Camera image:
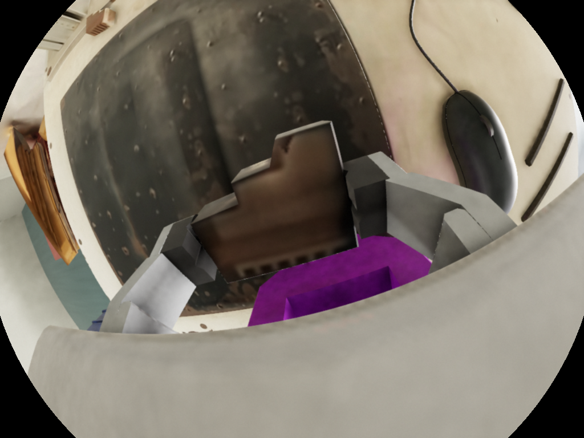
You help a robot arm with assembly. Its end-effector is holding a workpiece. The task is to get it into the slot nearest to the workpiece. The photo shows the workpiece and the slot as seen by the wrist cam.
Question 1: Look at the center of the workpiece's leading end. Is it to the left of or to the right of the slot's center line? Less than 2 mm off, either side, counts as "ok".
Left

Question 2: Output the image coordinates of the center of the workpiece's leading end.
(289, 255)

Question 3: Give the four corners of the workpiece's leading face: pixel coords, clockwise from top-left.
(234, 258), (347, 225), (359, 248), (226, 284)

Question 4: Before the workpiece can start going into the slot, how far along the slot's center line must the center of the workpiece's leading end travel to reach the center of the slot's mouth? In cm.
2.71 cm

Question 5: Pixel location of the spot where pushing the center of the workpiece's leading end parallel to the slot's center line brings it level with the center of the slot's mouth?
(312, 306)

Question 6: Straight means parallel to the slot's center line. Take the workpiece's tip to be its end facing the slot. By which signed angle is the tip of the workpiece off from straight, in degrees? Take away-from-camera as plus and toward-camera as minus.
+9.1°

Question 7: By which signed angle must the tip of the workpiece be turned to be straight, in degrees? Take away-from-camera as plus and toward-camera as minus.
-9.1°

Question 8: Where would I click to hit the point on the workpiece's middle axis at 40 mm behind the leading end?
(245, 149)

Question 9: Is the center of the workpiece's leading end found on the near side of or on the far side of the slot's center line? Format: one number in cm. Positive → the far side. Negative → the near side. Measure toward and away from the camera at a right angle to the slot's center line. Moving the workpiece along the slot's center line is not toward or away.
-0.06

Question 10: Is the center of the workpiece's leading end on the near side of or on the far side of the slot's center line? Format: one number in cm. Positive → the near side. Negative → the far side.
0.06

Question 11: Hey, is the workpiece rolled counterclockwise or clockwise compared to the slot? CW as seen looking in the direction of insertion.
Counterclockwise

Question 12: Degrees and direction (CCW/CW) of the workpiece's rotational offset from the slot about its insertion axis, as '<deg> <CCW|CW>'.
2.5 CCW

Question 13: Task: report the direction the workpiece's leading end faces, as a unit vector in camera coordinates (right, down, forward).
[0.32, 0.84, 0.43]

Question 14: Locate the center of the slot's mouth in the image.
(339, 295)

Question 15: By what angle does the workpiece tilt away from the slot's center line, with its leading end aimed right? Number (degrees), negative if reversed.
-1.5

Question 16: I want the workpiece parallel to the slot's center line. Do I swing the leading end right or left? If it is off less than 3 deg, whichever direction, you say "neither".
neither
